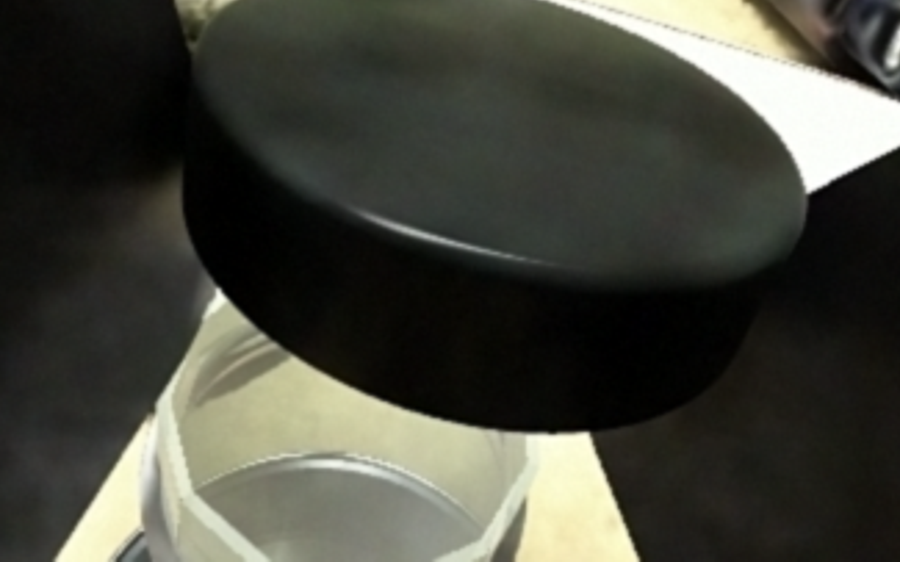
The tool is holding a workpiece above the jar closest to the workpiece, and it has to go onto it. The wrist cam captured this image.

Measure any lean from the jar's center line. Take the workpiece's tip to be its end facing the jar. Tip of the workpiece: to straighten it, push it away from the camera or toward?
Away
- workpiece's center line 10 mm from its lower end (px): (495, 108)
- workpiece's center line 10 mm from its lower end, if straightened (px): (493, 115)
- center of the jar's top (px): (358, 388)
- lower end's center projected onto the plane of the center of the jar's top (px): (406, 405)
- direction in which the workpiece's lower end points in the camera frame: [-0.20, 0.86, 0.47]
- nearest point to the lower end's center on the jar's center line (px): (405, 183)
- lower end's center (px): (467, 203)
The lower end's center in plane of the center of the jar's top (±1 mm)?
no
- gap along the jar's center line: 31.7 mm
